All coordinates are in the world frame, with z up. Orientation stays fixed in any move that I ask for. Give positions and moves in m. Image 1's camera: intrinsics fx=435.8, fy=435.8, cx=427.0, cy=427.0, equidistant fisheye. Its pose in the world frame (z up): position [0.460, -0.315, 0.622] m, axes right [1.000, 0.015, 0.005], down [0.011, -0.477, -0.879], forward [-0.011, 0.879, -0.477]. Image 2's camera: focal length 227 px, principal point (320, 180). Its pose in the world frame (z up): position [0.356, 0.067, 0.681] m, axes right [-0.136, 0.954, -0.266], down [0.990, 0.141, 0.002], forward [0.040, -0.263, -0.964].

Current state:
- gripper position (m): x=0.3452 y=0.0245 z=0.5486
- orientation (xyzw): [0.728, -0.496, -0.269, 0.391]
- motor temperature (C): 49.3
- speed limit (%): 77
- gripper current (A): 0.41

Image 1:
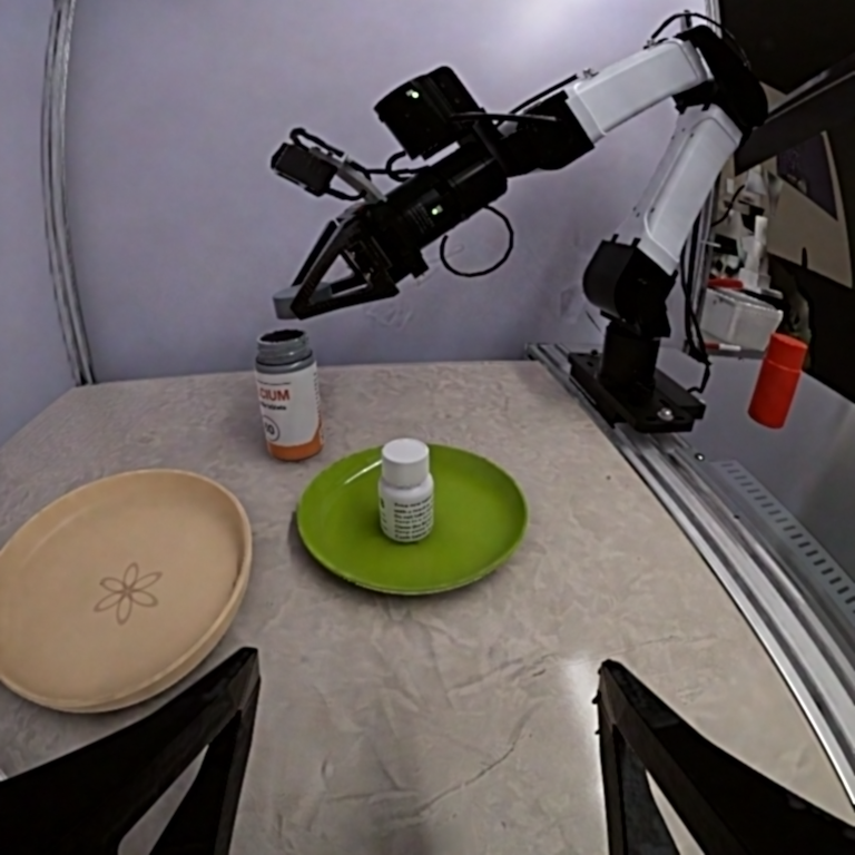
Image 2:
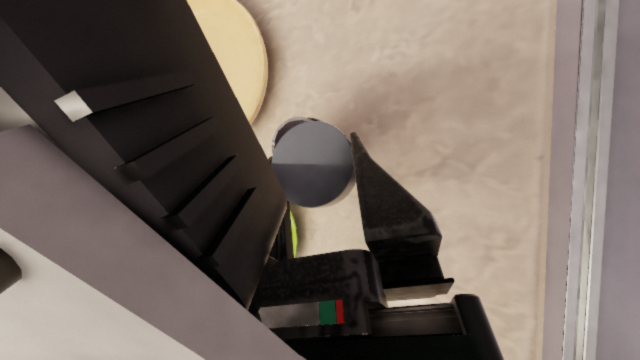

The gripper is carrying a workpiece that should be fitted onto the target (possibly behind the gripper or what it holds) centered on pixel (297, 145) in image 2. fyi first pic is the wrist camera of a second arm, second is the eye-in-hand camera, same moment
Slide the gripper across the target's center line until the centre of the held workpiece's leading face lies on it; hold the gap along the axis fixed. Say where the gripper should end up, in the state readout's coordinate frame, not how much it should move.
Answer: x=0.3308 y=0.0016 z=0.5486

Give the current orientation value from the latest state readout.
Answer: [0.728, -0.496, -0.269, 0.391]

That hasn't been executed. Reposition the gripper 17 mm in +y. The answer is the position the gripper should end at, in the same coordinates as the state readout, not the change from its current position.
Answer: x=0.3452 y=0.0415 z=0.5486
